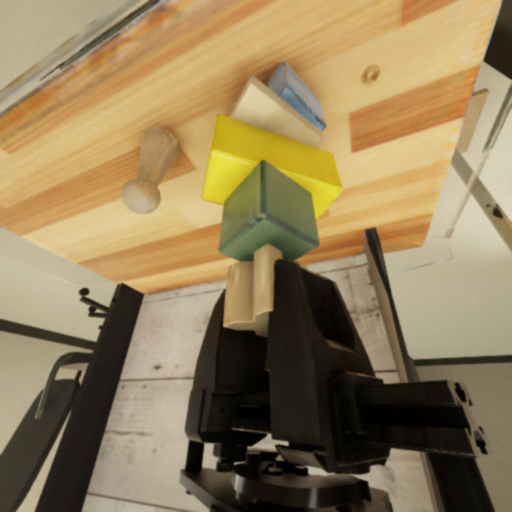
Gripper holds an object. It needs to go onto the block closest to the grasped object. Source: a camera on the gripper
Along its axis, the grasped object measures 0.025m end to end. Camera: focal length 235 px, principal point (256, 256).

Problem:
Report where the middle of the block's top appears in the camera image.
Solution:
(267, 250)

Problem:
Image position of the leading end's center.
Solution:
(267, 267)

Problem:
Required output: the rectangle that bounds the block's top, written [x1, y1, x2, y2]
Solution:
[216, 214, 321, 275]

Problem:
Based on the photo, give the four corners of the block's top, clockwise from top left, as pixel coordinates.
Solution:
(216, 253), (263, 214), (321, 246), (271, 275)

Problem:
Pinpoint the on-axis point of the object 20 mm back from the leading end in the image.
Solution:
(268, 313)

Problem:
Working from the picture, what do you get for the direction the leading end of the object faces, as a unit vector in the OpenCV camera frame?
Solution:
[0.00, -0.84, 0.54]

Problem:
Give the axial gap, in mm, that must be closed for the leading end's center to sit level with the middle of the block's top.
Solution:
2.5 mm

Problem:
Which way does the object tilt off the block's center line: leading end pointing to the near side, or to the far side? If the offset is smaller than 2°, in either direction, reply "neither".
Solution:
neither

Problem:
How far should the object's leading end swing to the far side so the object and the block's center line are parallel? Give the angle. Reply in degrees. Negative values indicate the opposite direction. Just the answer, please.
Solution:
0

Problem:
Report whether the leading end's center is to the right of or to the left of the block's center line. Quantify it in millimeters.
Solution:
left, 0.3 mm

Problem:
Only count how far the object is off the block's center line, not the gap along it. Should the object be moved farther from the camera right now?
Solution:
No

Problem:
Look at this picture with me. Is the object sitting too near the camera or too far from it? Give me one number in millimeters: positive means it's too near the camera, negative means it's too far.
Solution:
-8.9 mm

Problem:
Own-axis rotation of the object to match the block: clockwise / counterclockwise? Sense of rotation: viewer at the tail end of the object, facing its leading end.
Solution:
counterclockwise

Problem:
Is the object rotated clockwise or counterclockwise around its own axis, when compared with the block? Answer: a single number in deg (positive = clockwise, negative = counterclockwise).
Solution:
6
